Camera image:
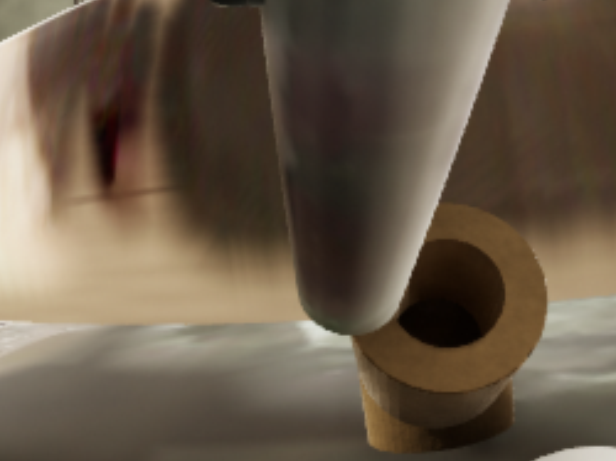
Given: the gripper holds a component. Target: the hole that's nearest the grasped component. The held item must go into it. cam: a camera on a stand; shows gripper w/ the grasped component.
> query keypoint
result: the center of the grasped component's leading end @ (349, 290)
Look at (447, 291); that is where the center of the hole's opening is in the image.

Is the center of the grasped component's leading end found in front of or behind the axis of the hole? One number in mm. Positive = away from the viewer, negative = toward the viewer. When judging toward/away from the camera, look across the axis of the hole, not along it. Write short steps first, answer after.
Leading end at (349, 290), hole at (447, 291)
Gap along the axis ≈ 9.8 mm
Pushed straight in, it lands at (354, 315)
Its miss has a component of 26.5 px toward the viewer
Scale that way ≈ 6.53 px/mm
Offset = 26.5 / 6.53 = 4.1 mm
Answer: -4.1
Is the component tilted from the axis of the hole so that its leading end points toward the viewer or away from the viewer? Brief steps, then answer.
Leading end at (349, 290)
30 mm back along its center line: (366, 134)
If it were straight, that would be at (322, 150)
The difference has a component of 18.9 px away from the viewer
At about 9.76 px/mm, that's 18.9 / 9.76 = 1.9 mm
Its rear end leans asin(1.9 / 30) = 4° that way, so its leading end points toward the viewer
Answer: toward
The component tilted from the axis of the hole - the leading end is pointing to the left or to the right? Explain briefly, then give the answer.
Leading end at (349, 290)
30 mm back along its center line: (366, 134)
If it were straight, that would be at (322, 150)
The difference has a component of 41.9 px to the right
At about 12.07 px/mm, that's 41.9 / 12.07 = 3.5 mm
Its rear end leans asin(3.5 / 30) = 7° that way, so its leading end points to the left
Answer: left
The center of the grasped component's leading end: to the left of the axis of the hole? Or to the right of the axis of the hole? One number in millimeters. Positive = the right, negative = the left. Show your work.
Leading end at (349, 290), hole at (447, 291)
Gap along the axis ≈ 9.8 mm
Pushed straight in, it lands at (354, 315)
Its miss has a component of 92.4 px to the left
Scale that way ≈ 6.99 px/mm
Offset = 92.4 / 6.99 = 13.2 mm
Answer: -13.2
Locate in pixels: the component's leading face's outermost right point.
(401, 293)
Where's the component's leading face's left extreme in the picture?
(297, 285)
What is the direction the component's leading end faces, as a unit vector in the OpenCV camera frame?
[-0.07, 0.53, 0.84]
